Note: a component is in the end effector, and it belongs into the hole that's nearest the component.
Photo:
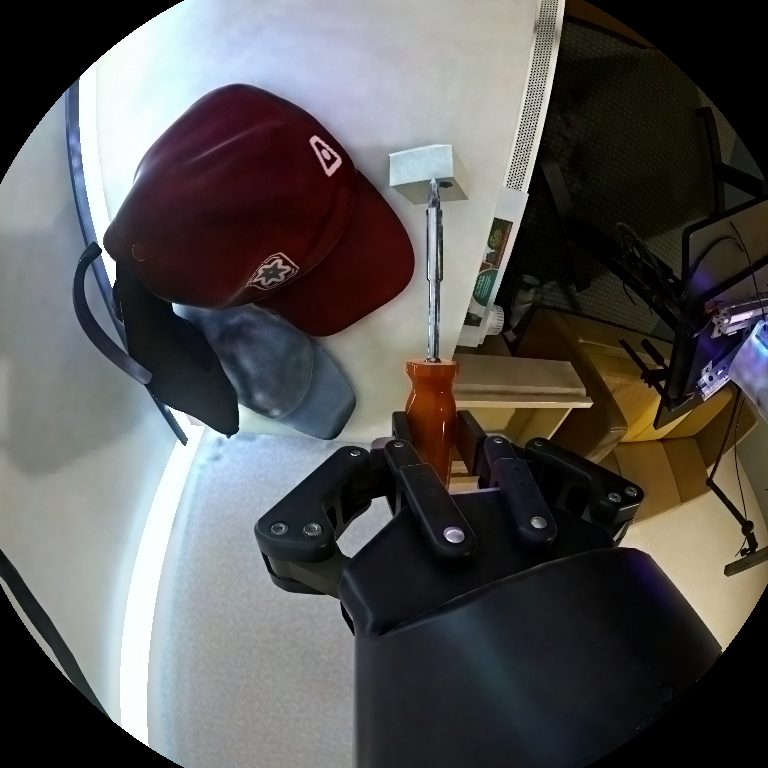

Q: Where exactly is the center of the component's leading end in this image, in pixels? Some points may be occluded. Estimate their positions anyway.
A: x=433, y=177

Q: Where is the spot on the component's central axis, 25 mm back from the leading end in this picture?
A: x=434, y=216

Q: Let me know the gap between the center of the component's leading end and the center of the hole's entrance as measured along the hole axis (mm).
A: 3.5 mm

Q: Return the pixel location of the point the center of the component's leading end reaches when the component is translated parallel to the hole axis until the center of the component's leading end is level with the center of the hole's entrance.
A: x=433, y=172

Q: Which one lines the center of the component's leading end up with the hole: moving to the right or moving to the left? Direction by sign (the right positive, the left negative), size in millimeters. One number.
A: 6.7

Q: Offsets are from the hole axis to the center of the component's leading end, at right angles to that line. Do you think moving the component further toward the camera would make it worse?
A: Yes

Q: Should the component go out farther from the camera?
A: Yes

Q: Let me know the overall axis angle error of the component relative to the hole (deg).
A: 1°
